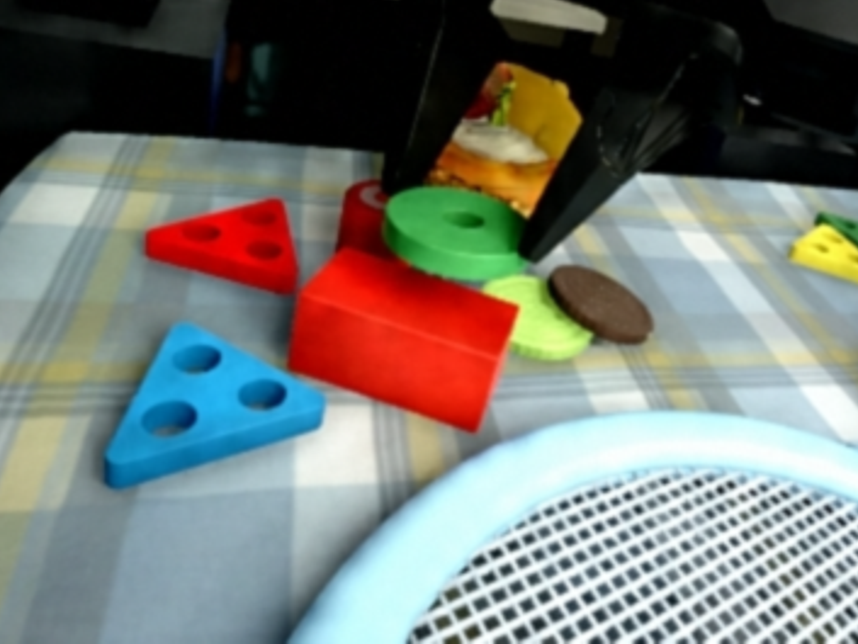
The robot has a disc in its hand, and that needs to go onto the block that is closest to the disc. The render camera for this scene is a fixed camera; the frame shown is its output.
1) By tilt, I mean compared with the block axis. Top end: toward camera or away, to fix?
toward
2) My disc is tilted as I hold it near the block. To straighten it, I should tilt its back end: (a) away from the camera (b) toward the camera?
b
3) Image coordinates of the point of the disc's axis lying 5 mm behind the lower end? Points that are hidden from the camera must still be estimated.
(461,227)
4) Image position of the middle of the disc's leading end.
(457,242)
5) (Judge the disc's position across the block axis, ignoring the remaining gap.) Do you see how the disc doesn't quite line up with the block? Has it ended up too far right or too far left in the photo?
It's ended up too far right.
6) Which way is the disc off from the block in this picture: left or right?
right
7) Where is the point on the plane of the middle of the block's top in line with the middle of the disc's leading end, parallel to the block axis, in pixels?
(445,293)
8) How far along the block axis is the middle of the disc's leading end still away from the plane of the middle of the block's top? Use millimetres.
18 mm
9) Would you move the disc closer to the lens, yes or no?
Yes
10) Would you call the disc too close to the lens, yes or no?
No
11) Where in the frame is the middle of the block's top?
(415,297)
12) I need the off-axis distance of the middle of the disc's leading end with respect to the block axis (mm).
10
